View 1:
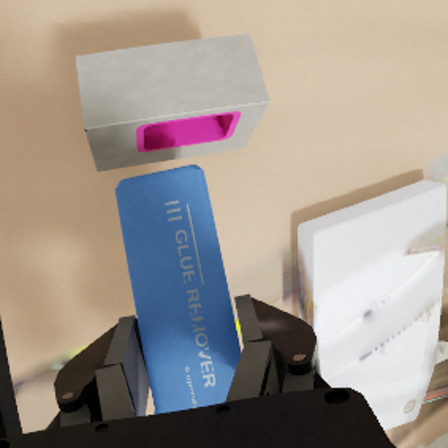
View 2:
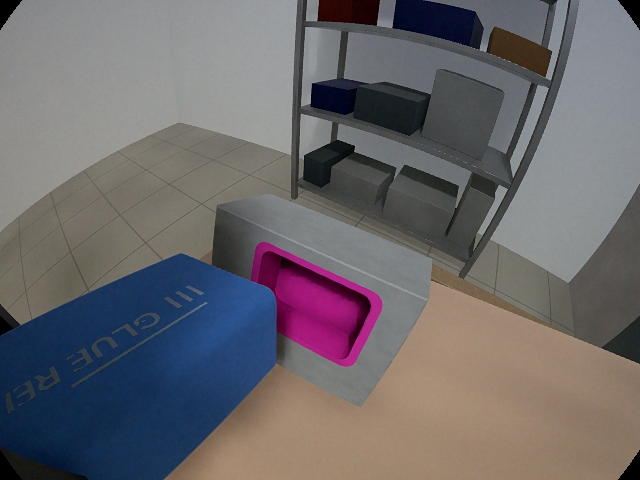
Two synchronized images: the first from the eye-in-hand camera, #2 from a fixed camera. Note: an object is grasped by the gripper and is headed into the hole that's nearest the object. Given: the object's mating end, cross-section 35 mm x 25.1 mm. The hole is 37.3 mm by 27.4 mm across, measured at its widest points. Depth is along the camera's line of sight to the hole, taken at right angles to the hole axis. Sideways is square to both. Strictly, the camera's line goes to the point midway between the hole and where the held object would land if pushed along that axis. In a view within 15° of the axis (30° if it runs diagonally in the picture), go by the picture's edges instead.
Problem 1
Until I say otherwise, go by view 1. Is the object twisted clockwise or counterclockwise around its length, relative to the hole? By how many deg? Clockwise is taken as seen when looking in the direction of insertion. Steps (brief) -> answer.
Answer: Across its leading end, its midline runs from (121, 187) to (201, 170)
Matched to the hole, that would run from (120, 185) to (201, 172)
So it's rolled about 10° counterclockwise
=> Counterclockwise, 10°
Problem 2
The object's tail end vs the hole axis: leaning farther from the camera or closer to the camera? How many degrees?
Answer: Farther, 1°
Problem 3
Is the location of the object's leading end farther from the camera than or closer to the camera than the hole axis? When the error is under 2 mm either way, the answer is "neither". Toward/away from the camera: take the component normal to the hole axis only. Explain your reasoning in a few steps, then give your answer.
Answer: View 1: leading end at (160, 178), hole at (187, 132)
View 2: leading end at (228, 305), hole at (304, 308)
Let g be the gap along the axis, d the offset away from view 1's camera, and s the offset to the right in view 1
s ≈ -14.3 mm
In view 1 it looks 15.8 mm out along the axis: 0.93 g + 0.36 d + 0.01 s = 15.8
In view 2 it looks -15.1 mm across the axis (right is positive): 0.48 d + 0.88 s = -15.1
Solving: g = 19.2 mm, d = -5.2 mm
=> Closer
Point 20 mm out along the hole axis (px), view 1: (196, 177)
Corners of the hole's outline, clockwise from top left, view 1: (143, 126), (235, 113), (225, 138), (143, 150)
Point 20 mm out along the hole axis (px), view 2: (269, 343)
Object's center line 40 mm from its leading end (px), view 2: (103, 389)
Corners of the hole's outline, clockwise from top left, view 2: (263, 247), (374, 299), (344, 362), (252, 312)
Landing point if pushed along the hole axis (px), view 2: (268, 278)
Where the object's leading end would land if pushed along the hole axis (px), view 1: (152, 134)
